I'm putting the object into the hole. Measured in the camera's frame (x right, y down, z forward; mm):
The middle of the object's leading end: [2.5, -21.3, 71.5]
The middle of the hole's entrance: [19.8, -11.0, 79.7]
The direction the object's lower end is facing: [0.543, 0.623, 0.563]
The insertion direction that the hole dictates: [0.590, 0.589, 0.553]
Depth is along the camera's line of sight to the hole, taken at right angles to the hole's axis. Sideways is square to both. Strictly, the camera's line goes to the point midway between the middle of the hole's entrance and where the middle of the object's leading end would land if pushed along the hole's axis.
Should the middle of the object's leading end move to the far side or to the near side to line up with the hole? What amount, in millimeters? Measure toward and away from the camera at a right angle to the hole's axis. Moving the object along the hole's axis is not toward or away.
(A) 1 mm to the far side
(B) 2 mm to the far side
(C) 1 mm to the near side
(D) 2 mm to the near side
D
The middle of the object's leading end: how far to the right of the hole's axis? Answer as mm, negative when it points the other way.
-6
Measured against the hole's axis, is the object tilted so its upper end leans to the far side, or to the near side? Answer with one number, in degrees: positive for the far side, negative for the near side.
0
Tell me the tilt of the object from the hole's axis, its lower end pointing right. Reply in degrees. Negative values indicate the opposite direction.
-3
